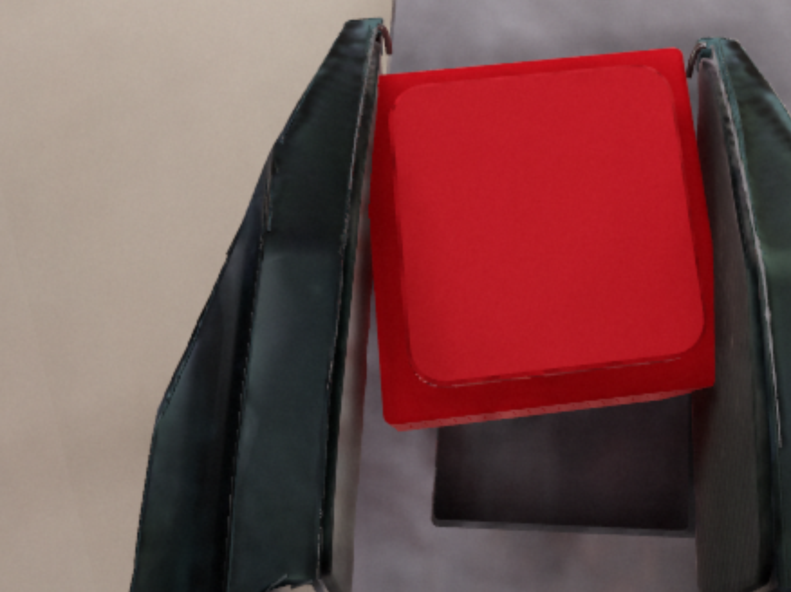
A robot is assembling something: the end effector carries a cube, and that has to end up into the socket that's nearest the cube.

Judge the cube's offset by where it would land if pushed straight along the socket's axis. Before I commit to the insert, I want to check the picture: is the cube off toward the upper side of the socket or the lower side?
It's off toward the upper side in the picture.
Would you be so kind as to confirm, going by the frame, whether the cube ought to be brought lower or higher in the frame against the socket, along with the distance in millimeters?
Lower, 12 mm
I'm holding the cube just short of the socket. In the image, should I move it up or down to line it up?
down
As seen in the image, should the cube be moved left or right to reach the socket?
Right
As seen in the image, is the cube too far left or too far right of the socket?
Too far left
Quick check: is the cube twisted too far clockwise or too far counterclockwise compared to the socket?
counterclockwise
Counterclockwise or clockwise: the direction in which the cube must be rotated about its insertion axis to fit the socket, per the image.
clockwise
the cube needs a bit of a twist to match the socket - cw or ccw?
cw
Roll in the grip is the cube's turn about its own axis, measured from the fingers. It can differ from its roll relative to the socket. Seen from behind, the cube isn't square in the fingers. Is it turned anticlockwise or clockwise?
anticlockwise
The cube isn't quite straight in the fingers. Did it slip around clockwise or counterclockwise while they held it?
It slipped around counterclockwise, 8.5 degrees.
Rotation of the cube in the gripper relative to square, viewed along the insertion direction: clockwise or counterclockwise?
Counterclockwise
